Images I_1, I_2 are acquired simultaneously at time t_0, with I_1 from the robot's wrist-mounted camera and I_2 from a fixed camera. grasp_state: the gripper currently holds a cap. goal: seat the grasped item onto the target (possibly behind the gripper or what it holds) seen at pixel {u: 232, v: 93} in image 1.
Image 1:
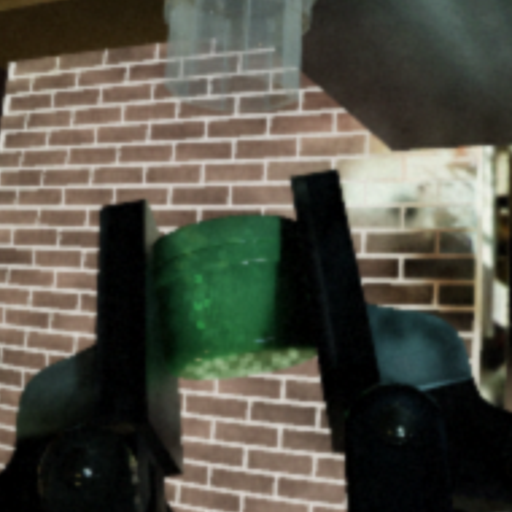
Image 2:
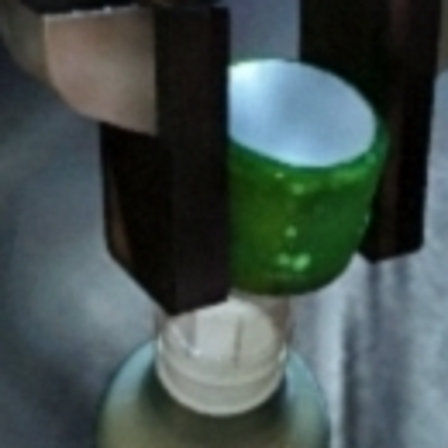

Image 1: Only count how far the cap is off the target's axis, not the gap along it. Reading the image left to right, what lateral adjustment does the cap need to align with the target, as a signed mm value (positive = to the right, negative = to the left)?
-1 mm
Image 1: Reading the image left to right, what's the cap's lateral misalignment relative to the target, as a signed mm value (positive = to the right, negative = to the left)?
+1 mm
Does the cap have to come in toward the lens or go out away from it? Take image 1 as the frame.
in
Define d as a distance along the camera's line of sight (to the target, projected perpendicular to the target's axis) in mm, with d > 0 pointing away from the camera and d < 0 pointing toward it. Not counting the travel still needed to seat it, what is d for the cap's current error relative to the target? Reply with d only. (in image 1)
8
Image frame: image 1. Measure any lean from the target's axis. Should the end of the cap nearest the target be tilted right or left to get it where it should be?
right
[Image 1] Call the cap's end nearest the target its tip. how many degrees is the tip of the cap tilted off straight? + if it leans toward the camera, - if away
-12°
